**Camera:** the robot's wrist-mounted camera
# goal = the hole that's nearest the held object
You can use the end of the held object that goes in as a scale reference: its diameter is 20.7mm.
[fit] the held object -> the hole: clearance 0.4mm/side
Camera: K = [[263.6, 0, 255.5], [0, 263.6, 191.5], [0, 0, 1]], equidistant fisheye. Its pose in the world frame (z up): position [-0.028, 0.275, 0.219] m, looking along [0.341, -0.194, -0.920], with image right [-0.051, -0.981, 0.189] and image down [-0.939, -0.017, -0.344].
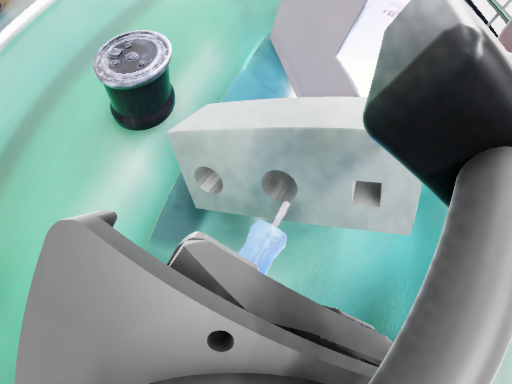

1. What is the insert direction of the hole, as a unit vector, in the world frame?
[0.78, -0.51, -0.37]

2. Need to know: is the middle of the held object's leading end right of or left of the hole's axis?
Right

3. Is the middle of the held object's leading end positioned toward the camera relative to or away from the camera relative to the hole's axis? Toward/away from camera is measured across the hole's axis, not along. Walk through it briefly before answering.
Leading end at (287, 202), hole at (279, 186)
Gap along the axis ≈ 6.4 mm
Pushed straight in, it lands at (290, 195)
Its miss has a component of 2.8 px away from the camera
Scale that way ≈ 1.34 px/mm
Offset = 2.8 / 1.34 = 2.1 mm
Answer: Away

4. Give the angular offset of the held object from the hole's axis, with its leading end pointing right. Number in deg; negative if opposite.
2

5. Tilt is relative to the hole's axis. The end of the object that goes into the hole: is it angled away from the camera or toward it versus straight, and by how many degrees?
Toward the camera, 30°

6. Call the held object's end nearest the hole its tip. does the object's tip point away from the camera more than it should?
no

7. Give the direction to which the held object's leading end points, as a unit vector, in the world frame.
[0.84, -0.53, 0.15]
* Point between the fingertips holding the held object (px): (234, 288)
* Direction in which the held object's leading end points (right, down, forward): [0.50, -0.83, 0.25]
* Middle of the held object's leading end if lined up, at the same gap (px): (275, 193)
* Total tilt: 30°
